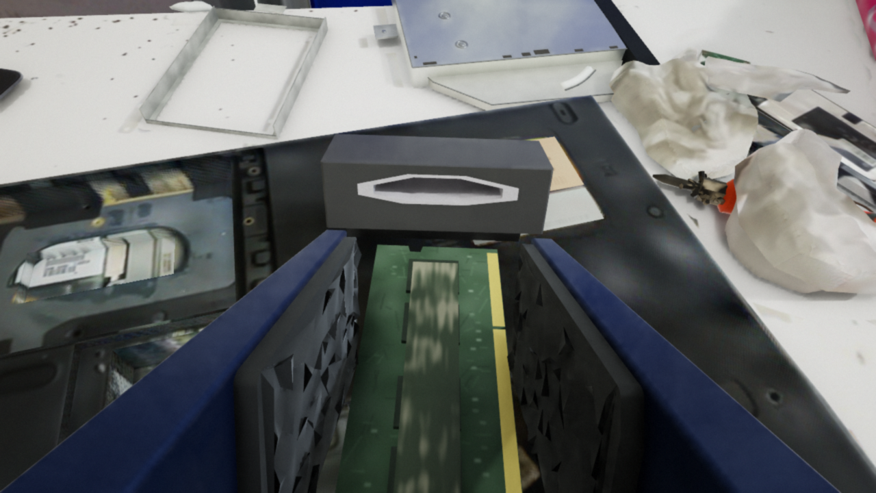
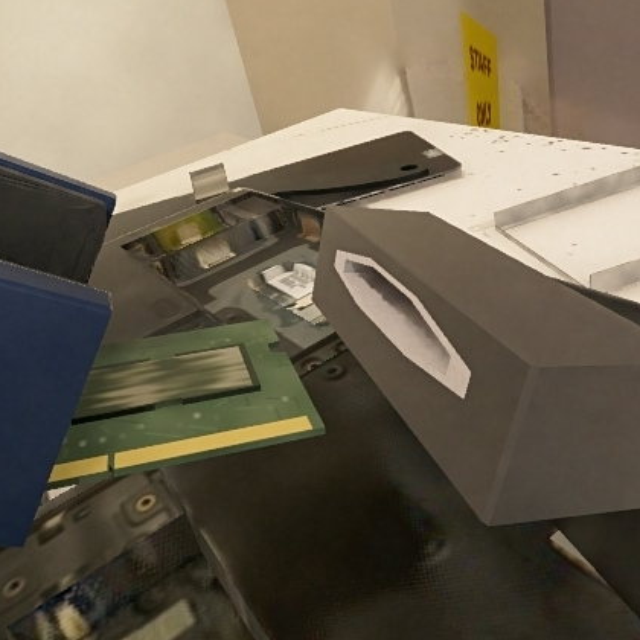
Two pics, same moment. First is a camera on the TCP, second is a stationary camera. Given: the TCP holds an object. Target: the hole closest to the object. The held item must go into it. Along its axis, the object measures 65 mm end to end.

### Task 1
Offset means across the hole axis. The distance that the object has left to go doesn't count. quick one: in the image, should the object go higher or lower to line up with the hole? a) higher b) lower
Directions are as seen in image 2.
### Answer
a
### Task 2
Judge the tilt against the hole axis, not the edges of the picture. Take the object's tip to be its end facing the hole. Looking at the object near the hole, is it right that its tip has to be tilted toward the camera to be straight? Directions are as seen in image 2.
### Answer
No
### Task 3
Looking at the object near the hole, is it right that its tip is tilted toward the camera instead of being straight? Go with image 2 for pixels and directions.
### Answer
Yes
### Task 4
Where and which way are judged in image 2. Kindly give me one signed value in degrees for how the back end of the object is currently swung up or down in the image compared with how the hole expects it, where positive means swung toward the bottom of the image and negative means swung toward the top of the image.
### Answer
+8.7°
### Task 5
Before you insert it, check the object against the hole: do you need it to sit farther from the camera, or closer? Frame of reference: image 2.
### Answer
Closer
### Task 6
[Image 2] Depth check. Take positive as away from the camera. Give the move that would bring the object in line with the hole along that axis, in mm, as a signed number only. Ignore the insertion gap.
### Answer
-4.3
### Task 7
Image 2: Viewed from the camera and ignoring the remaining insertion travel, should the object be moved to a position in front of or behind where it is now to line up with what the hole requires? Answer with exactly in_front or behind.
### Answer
in_front
